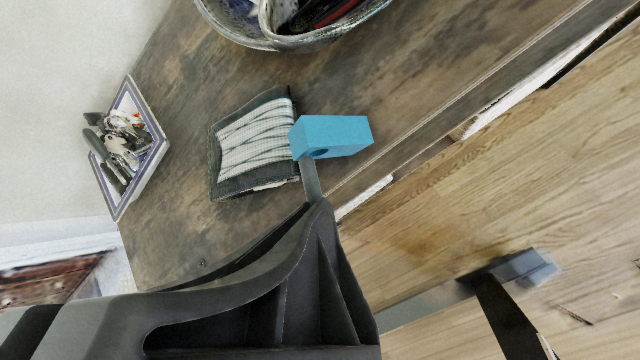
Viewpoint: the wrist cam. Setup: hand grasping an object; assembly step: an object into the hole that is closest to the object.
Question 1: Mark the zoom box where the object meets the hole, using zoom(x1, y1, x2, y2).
zoom(260, 120, 360, 220)
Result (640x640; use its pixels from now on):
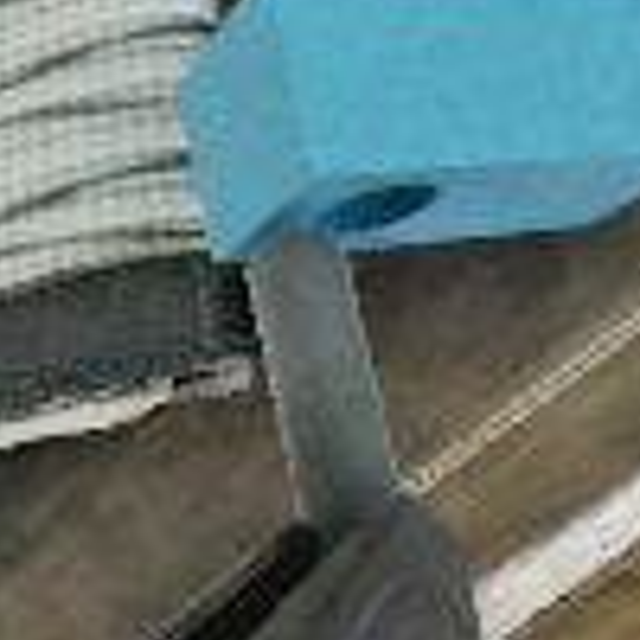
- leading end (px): (291, 243)
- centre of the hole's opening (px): (372, 211)
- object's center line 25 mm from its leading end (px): (344, 470)
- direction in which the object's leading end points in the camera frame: [-0.23, -0.96, 0.14]
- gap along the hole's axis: 3 mm
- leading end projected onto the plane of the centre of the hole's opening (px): (285, 221)
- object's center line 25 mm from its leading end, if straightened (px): (345, 470)
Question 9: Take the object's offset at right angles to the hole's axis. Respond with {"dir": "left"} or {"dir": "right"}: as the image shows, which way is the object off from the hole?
{"dir": "left"}
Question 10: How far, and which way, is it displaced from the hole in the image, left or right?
9 mm left
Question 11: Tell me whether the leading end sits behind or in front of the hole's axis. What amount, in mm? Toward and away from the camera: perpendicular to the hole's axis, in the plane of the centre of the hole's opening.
Unclear from this view: probably between 6 mm in front and 5 mm behind. I'd look again from closer, or from another side.
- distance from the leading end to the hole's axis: 10 mm
